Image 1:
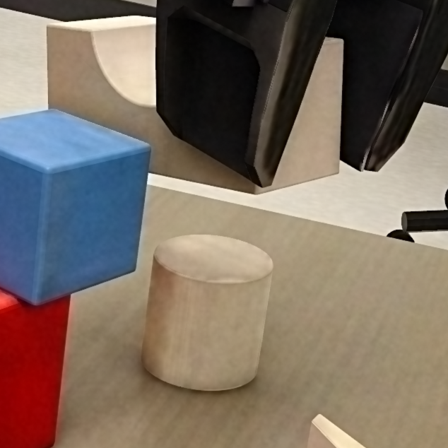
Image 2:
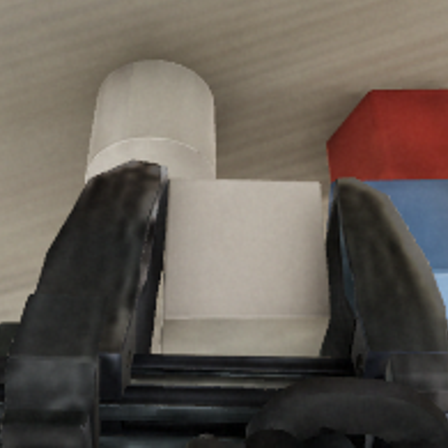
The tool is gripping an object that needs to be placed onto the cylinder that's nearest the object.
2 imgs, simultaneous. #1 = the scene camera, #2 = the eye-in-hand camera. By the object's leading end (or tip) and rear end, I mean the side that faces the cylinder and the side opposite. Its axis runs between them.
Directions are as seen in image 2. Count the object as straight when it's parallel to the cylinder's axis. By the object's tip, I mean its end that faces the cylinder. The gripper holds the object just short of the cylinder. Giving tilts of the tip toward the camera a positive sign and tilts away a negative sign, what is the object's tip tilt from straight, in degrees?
+10°

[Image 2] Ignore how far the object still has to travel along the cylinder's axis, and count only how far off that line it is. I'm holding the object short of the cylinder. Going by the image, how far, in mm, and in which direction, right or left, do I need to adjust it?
18 mm, left

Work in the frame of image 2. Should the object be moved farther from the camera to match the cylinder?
Yes

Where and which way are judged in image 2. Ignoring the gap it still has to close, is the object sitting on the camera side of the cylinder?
Yes

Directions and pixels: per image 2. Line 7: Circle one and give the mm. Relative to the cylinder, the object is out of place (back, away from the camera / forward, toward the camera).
Forward, toward the camera, 3 mm
